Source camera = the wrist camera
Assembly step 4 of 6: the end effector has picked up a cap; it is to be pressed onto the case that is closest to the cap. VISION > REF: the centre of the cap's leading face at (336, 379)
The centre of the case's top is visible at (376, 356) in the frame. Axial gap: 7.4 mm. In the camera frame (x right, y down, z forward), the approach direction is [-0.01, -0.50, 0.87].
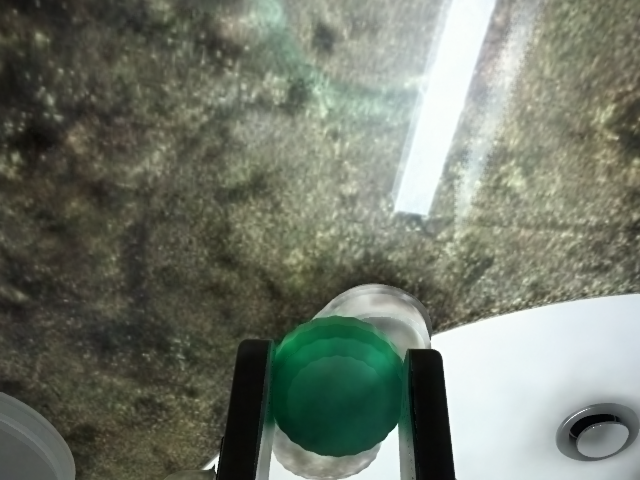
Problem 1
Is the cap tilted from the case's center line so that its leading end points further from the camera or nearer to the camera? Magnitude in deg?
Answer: Further, 16°
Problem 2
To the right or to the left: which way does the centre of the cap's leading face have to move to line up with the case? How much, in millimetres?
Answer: Right, 10.1 mm
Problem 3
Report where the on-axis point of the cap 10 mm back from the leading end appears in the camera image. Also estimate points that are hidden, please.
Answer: (337, 401)
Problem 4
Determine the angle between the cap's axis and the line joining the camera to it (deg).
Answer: 28°
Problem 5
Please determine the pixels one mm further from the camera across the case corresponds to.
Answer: 3.1
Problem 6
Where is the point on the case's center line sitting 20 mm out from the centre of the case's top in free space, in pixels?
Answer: (386, 420)
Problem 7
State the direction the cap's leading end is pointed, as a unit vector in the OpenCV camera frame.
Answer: [0.01, -0.24, 0.97]
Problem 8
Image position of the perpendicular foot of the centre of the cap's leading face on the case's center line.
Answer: (379, 377)
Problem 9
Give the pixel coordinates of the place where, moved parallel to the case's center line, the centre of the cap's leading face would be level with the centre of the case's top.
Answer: (335, 357)
